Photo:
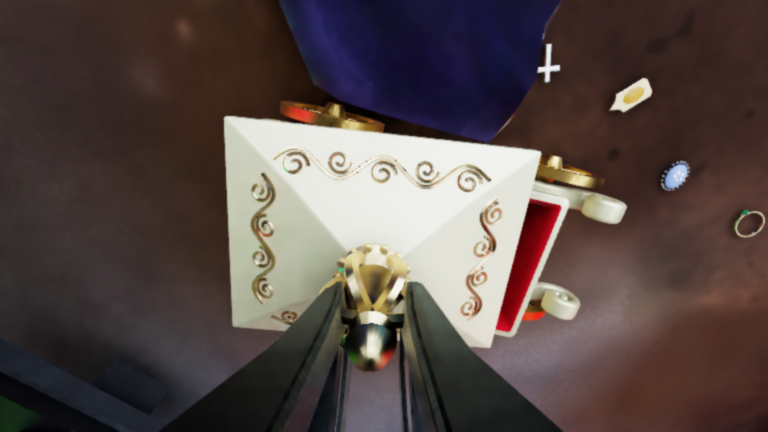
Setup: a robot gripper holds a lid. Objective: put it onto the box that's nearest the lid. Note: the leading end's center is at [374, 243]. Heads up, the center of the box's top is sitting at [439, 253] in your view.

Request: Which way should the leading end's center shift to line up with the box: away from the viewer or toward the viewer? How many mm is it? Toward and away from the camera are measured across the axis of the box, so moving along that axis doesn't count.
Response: away, 17.8 mm
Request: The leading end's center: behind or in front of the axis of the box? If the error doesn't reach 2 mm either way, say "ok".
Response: in front
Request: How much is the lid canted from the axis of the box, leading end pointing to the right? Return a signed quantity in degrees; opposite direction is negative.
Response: -0.7
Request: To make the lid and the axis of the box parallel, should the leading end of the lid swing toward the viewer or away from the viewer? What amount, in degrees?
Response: away, 0.8°
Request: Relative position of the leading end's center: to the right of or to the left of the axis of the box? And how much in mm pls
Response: left, 24.1 mm
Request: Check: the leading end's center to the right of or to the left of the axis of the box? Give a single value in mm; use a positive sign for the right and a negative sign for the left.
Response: -24.1
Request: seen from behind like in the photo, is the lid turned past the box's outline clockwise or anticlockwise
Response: anticlockwise
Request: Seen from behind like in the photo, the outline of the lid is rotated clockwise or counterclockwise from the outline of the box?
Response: counterclockwise
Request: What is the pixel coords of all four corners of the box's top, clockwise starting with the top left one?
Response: [350, 148], [573, 200], [513, 339], [319, 301]
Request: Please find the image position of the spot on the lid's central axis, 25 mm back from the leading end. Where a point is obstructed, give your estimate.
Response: [372, 279]
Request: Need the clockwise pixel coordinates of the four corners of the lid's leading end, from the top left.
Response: [228, 115], [537, 150], [487, 342], [236, 321]
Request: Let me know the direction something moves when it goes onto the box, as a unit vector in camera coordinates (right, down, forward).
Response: [0.00, -0.33, 0.95]
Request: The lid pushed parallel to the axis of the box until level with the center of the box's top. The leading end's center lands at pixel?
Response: [375, 223]
